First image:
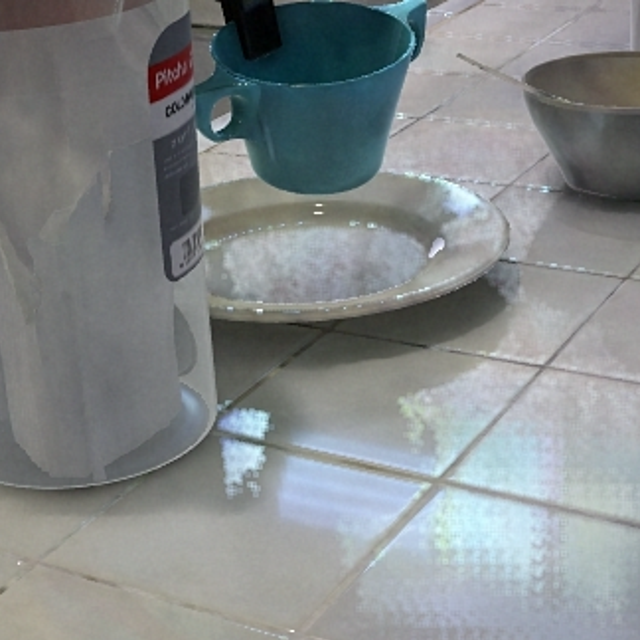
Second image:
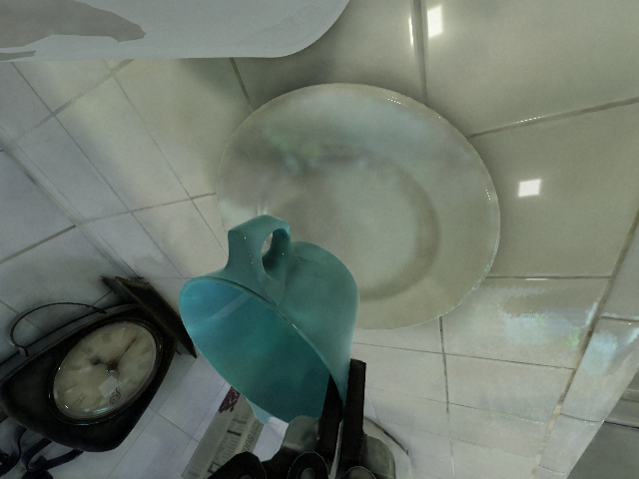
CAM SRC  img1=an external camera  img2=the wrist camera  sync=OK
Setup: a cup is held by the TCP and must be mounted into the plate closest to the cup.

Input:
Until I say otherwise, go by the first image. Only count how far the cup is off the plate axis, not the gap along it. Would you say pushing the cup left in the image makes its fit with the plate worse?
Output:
No

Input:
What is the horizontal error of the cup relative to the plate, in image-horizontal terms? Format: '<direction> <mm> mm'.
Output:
right 8.8 mm

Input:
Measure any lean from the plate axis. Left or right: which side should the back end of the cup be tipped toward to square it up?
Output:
Left

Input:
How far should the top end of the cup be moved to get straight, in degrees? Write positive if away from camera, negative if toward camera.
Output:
+9°

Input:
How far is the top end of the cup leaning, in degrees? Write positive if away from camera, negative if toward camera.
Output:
-9°
